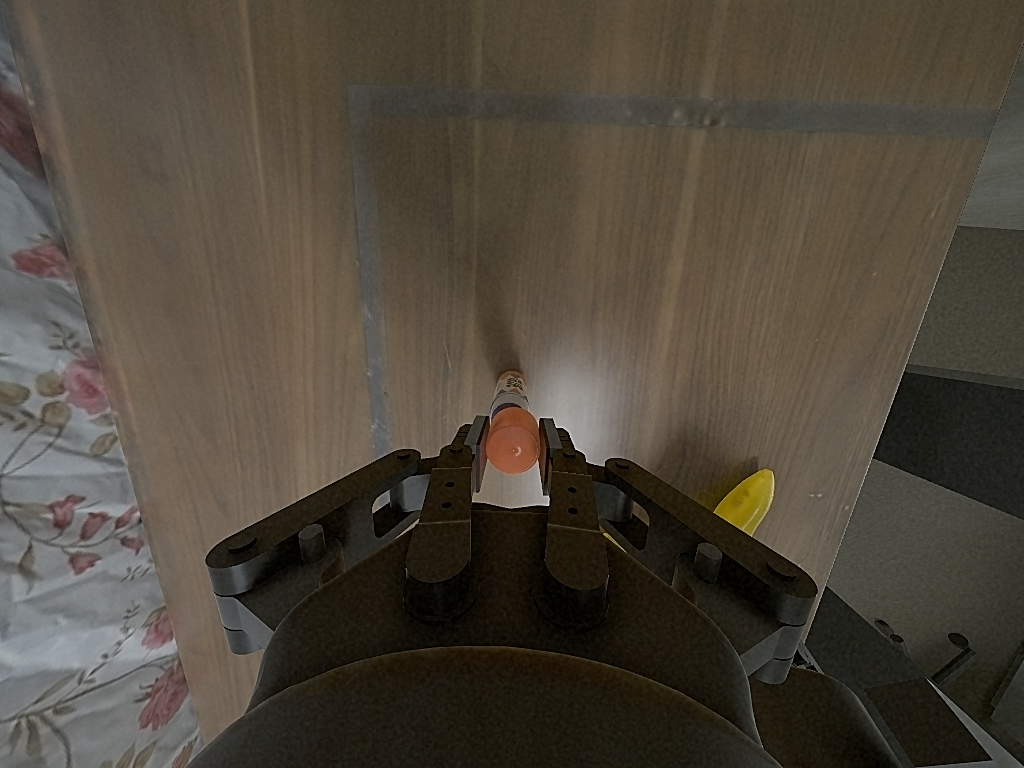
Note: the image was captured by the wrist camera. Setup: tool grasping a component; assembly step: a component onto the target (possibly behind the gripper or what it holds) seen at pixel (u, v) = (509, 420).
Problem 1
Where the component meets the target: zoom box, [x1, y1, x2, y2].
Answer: [480, 370, 580, 470]
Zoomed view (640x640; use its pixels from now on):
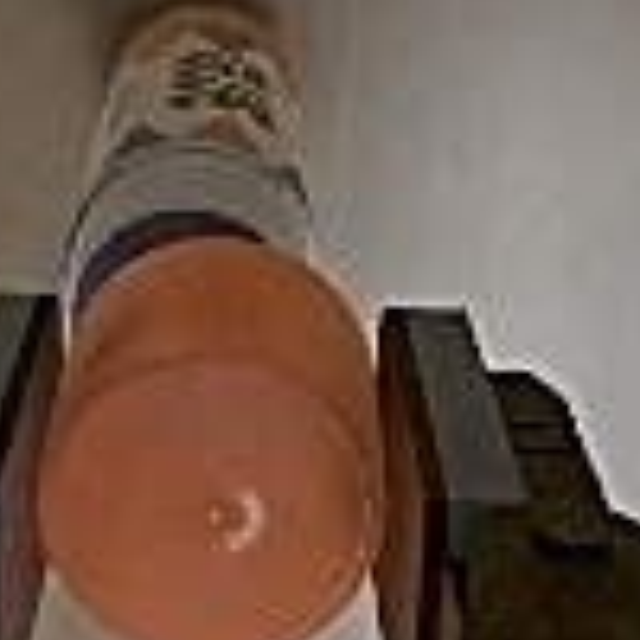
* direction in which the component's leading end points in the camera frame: [0.03, -0.23, 0.97]
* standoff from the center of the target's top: 21 mm
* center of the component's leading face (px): (219, 386)
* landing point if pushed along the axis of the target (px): (221, 305)

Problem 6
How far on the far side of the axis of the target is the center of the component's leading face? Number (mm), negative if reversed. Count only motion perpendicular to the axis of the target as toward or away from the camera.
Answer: -2

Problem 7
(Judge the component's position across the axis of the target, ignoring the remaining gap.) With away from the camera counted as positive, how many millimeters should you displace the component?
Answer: 2 mm

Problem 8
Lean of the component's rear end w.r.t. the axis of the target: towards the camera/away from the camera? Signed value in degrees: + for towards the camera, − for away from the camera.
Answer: 0
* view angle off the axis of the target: 20°
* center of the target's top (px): (186, 322)
